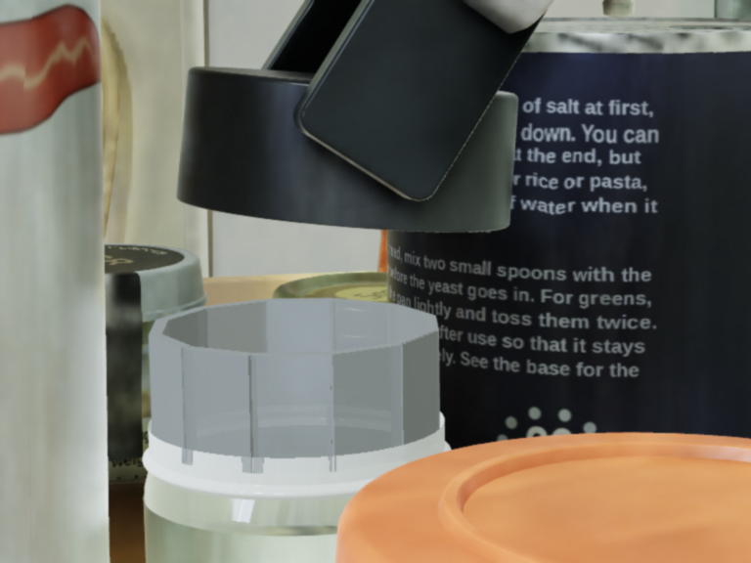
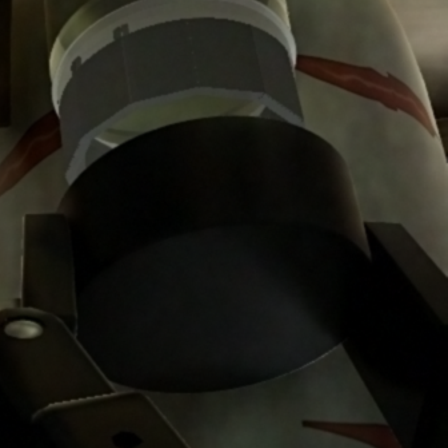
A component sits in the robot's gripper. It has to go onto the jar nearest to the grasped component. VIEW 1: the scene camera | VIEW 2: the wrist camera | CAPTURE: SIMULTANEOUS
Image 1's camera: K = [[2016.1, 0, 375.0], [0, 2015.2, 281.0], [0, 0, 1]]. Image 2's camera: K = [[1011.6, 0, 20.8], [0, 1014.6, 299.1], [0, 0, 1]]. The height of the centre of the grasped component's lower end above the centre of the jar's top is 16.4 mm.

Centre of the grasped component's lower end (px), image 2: [200, 220]
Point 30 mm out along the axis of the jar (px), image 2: [210, 313]
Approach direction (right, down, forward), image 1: [0.01, 0.99, 0.16]
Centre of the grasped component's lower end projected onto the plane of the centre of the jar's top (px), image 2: [187, 141]
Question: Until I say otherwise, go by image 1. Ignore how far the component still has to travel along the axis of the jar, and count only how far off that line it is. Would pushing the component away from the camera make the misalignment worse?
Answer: Yes
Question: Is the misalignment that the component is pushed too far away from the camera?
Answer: Yes
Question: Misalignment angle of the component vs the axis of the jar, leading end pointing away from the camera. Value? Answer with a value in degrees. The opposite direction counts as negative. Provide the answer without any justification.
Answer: -2
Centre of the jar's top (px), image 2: [187, 168]
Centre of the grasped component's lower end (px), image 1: [342, 212]
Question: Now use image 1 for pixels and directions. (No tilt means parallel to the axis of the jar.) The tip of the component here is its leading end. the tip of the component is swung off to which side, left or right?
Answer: left
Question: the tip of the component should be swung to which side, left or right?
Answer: right
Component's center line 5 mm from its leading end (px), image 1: [345, 179]
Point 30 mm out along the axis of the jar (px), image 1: [291, 123]
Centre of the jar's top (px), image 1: [294, 323]
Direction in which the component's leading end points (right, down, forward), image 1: [-0.09, 0.99, 0.13]
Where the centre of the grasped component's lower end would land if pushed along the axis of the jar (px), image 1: [343, 319]
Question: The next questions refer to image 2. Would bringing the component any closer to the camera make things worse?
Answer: Yes
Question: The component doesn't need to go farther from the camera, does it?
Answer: Yes, it does.
